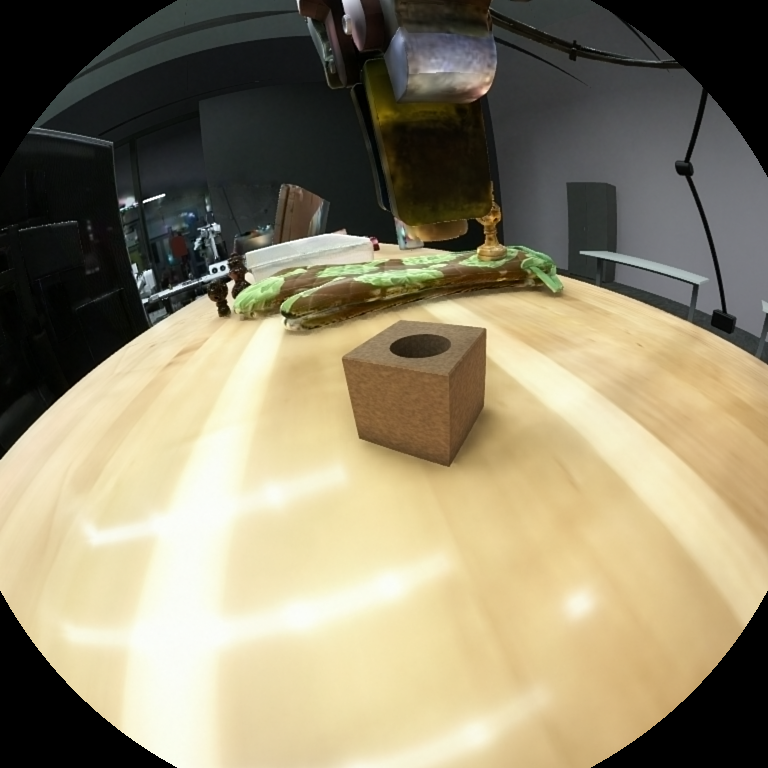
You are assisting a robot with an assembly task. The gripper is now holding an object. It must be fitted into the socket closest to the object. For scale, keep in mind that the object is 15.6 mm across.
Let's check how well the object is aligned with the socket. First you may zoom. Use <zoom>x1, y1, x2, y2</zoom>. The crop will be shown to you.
<zoom>350, 220, 540, 410</zoom>
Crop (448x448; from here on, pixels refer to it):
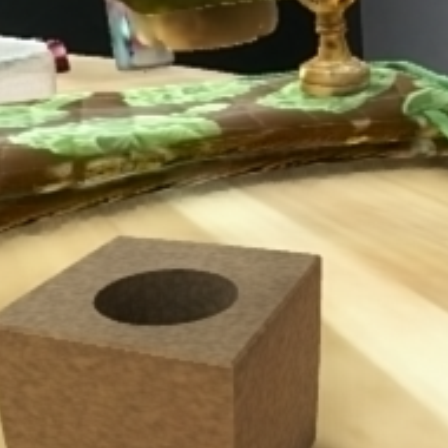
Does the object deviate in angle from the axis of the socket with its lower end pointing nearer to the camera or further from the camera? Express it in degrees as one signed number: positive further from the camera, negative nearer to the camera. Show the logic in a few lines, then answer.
If it were straight, the object would be seen about 88° from end-on
It's seen about 75° from end-on
Its top leans 88 - 75 = 13° nearer to the camera, so its lower end points further from the camera
Final answer: 13
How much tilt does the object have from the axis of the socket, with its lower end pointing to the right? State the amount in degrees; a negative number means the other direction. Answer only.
3
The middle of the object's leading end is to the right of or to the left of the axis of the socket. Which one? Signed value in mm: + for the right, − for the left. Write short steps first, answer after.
Lower end at (207, 36), socket at (165, 294)
Gap along the axis ≈ 28.5 mm
Pushed straight in, it lands at (225, 277)
Its miss has a component of 60.4 px to the right
Scale that way ≈ 8.49 px/mm
Offset = 60.4 / 8.49 = 7.1 mm
Final answer: 7.1
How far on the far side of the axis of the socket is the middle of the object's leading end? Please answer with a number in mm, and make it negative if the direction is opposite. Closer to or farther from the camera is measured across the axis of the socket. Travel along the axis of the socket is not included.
4.4
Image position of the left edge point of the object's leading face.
(137, 45)
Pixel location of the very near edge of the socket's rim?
(164, 325)
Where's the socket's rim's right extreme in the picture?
(238, 290)
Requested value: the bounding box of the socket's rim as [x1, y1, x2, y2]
[93, 269, 238, 325]
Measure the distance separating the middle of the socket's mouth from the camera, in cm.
8.2 cm
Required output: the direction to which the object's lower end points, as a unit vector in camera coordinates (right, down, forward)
[0.20, 0.73, 0.66]
